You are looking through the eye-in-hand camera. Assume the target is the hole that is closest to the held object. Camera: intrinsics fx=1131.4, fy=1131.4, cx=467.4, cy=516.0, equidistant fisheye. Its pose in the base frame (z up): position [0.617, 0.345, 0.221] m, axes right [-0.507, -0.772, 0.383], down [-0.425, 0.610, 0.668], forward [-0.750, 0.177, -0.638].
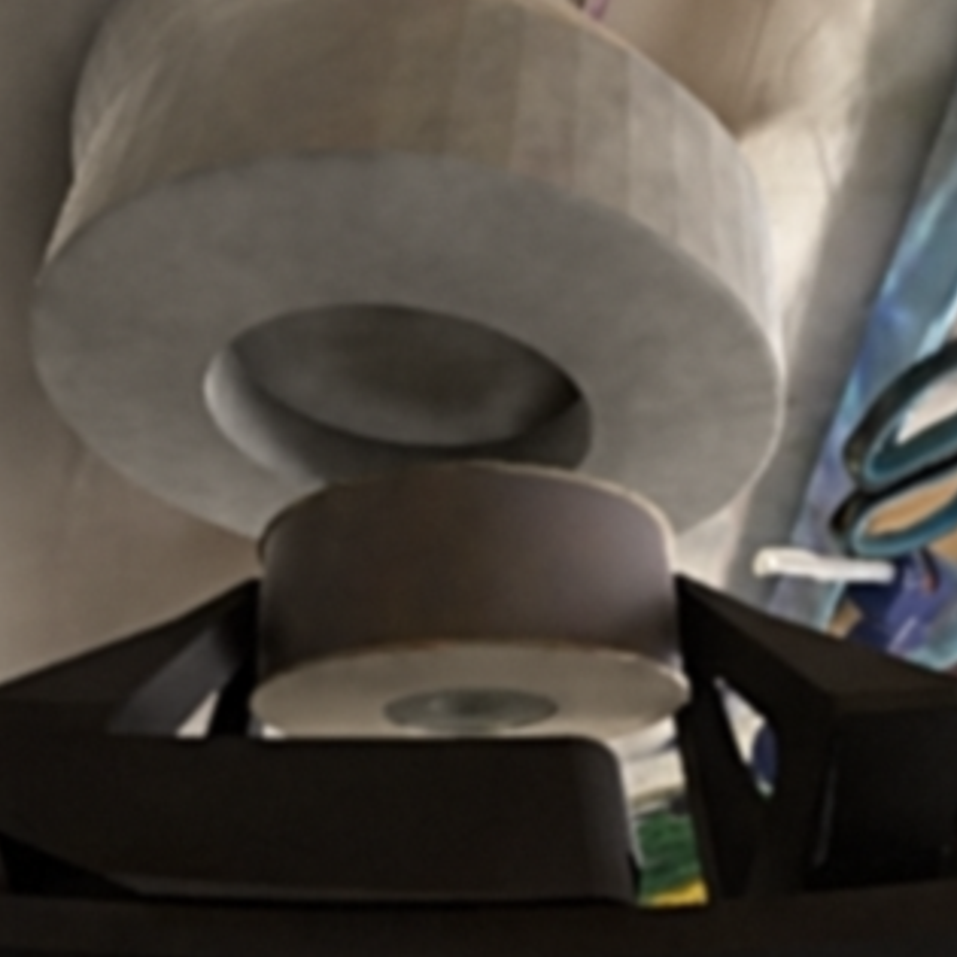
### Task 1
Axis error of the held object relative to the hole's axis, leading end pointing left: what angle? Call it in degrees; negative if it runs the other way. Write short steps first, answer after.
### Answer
Leading end at x=465, y=556
20 mm back along its center line: x=468, y=672
If it were straight, that would be at x=453, y=670
The difference has a component of 15.2 px right
At about 6.27 px/mm, that's 15.2 / 6.27 = 2.4 mm
Its rear end leans asin(2.4 / 20) = 7° that way, so its leading end points left
=> 7
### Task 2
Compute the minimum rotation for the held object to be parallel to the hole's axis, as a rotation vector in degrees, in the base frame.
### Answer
[-5, 4, -3]
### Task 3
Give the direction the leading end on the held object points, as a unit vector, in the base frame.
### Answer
[0.09, -0.47, -0.88]
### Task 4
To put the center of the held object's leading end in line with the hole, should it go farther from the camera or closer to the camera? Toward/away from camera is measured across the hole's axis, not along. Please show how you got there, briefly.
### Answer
Leading end at x=465, y=556, hole at x=398, y=422
Gap along the axis ≈ 26.8 mm
Pushed straight in, it lands at x=480, y=419
Its miss has a component of 13.2 px closer to the camera
Scale that way ≈ 2.87 px/mm
Offset = 13.2 / 2.87 = 4.6 mm
=> farther
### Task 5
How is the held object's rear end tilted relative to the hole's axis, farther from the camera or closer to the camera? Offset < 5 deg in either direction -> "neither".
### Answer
neither
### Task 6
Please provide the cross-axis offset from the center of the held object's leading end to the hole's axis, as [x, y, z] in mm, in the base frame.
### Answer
[4.7, 12.1, -7.8]
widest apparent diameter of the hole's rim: 390 px
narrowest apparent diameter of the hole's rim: 202 px
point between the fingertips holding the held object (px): x=466, y=608
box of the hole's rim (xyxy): [206, 303, 594, 511]
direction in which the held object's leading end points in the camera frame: [-0.02, -0.91, 0.41]
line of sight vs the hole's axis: 60 deg
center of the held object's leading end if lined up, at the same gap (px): x=378, y=557
